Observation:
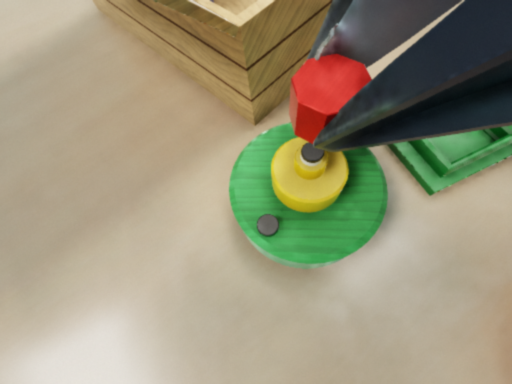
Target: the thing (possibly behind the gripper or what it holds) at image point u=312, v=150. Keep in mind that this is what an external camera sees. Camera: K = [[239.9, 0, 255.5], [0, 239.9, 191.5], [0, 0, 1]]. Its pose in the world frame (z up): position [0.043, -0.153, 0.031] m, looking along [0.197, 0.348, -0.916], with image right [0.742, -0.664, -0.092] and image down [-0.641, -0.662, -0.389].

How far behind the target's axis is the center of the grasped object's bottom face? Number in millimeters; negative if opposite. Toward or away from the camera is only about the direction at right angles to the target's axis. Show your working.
Leading end at [322, 119], target at [312, 150]
Gap along the axis ≈ 10.3 mm
Pushed straight on, it lands at [318, 138]
Its miss has a component of 13.1 px away from the viewer
Scale that way ≈ 2.4 px/mm
Offset = 13.1 / 2.4 = 5.5 mm
=> 5.5
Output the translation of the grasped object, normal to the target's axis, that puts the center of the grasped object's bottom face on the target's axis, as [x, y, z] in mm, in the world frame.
[-5.0, -2.3, 0.0]
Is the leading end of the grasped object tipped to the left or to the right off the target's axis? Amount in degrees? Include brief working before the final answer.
Leading end at [322, 119]
10 mm back along its center line: [328, 95]
If it were straight, that would be at [328, 95]
The difference has a component of 0.3 px to the right
At about 3.67 px/mm, that's 0.3 / 3.67 = 0.1 mm
Its upper end leans asin(0.1 / 10) = 1° that way, so its leading end points to the left
=> 1° left
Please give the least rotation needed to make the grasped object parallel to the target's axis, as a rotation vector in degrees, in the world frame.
[-1, 0, 0]
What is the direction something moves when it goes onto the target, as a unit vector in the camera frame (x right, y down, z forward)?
[0.09, 0.39, 0.92]
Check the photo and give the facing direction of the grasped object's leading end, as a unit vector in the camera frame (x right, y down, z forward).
[0.09, 0.38, 0.92]
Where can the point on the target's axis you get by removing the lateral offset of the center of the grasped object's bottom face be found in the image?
[317, 132]
